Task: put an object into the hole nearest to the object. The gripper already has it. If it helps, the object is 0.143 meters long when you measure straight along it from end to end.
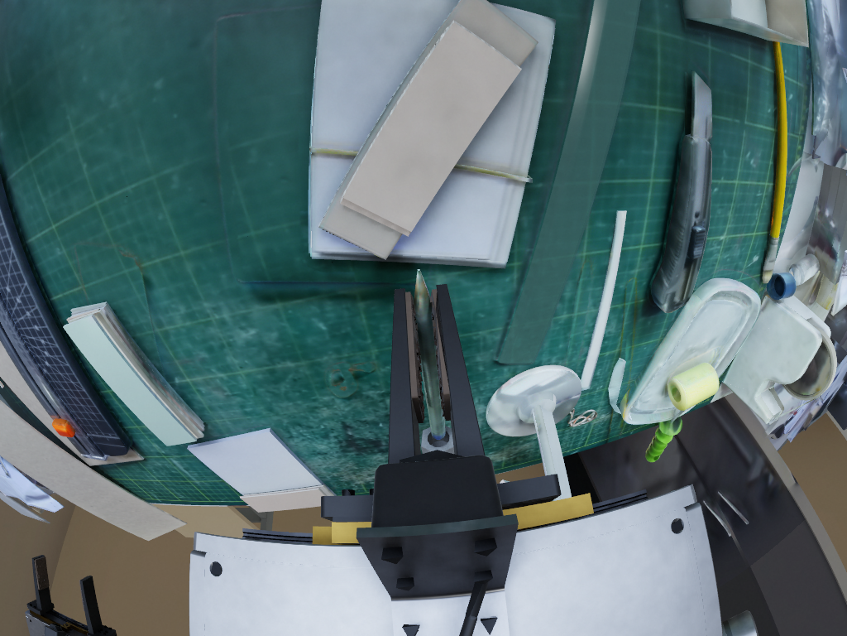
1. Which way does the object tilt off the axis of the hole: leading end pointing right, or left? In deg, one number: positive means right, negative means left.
-0.2

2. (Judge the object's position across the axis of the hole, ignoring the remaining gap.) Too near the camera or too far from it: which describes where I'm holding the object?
Too far from it.

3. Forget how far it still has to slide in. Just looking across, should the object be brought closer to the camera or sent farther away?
closer

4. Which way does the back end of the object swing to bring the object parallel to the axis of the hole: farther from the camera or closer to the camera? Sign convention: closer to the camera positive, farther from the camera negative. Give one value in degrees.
-10.7

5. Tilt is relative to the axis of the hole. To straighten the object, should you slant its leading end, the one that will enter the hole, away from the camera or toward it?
toward
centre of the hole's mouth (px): [438, 438]
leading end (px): [438, 434]
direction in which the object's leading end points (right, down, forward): [0.08, 0.67, 0.74]
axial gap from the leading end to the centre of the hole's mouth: 1.2 mm
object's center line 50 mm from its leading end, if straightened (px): [432, 385]
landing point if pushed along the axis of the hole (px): [438, 435]
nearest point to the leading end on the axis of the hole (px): [438, 437]
